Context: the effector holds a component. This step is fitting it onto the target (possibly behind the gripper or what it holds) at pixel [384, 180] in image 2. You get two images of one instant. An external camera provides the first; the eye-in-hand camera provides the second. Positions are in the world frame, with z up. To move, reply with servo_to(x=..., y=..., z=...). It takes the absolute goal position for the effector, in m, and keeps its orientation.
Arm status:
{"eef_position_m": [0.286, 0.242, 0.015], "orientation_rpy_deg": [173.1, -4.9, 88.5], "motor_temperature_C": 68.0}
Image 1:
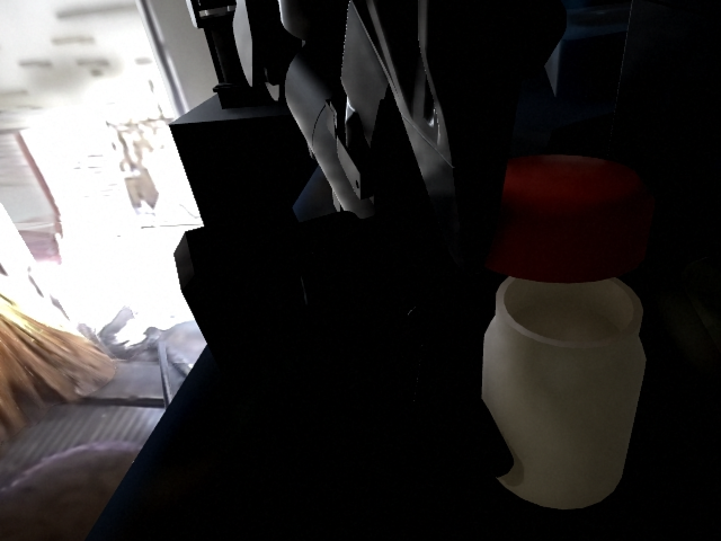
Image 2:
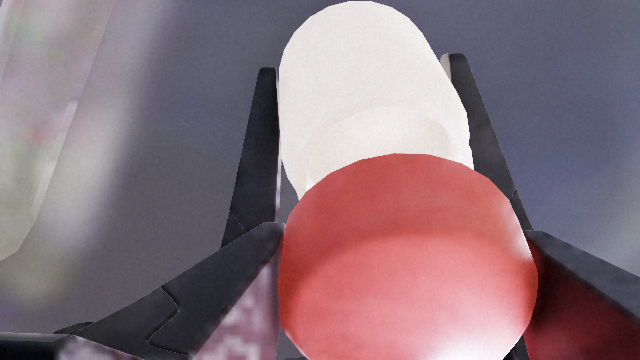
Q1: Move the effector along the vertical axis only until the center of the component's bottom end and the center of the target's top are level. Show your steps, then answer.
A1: Now at [0.286, 0.242, 0.015]
Move by [0.000, 0.000, -0.014]
x: 0.286 + 0.000 = 0.286
y: 0.242 + 0.000 = 0.242
z: 0.015 - 0.014 = 0.001
So: servo_to(x=0.286, y=0.242, z=0.001)

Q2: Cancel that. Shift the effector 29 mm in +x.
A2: servo_to(x=0.315, y=0.242, z=0.015)
